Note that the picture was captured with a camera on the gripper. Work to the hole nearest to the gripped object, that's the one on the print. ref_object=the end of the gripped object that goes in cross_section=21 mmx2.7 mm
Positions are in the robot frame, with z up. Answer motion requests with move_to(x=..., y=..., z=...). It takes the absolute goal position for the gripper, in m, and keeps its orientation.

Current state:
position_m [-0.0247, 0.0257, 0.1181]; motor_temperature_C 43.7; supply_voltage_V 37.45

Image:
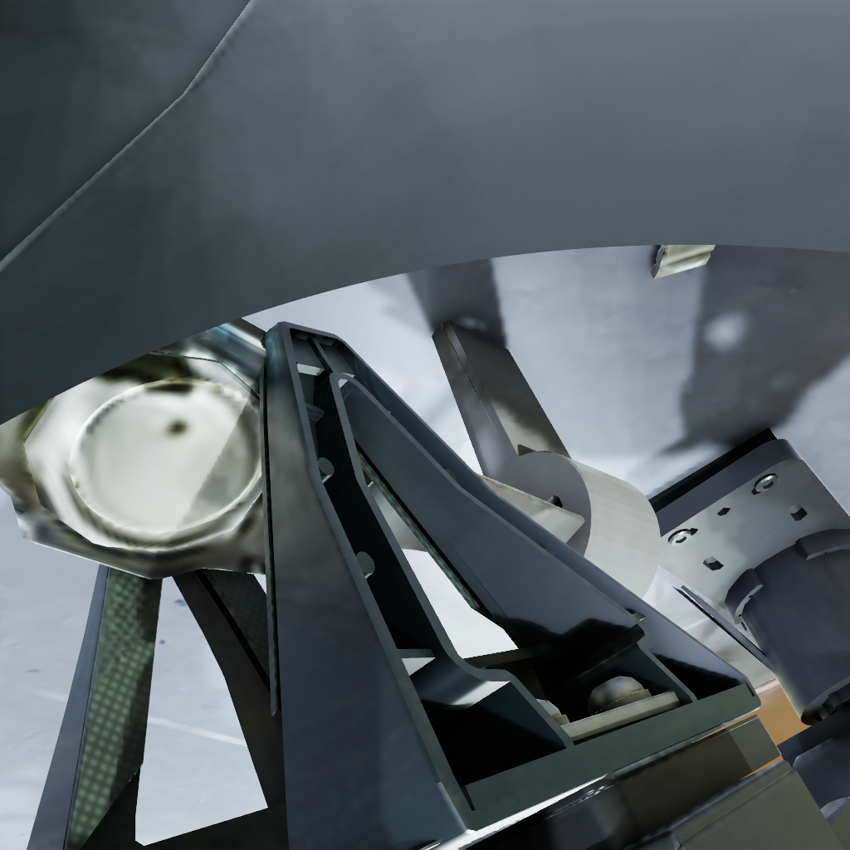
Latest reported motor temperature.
43.7 C
